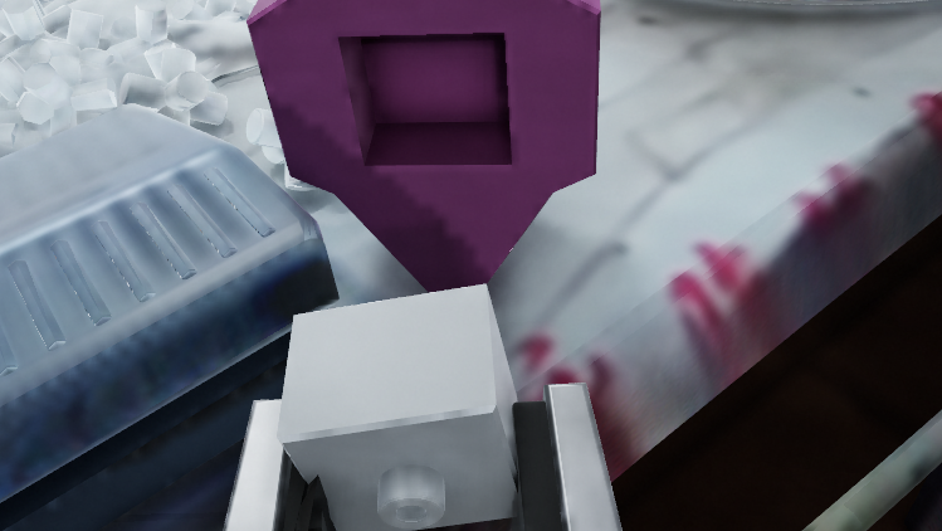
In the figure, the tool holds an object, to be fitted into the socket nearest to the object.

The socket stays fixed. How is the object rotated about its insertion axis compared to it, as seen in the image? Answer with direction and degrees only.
counterclockwise 6 degrees
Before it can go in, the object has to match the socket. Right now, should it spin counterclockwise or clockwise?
clockwise
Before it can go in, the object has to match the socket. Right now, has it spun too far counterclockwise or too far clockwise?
counterclockwise
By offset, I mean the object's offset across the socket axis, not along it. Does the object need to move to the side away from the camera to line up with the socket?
No
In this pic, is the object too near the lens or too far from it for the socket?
Too far
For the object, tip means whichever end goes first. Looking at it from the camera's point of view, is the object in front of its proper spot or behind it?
behind
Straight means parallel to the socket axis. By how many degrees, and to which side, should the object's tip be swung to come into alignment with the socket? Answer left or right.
7 degrees, right
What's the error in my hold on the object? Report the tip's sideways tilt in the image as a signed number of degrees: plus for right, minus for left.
-7°
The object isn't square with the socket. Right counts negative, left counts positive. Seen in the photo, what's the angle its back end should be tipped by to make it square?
7°
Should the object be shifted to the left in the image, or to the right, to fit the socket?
It should be shifted to the left.
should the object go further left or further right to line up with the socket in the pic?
further left
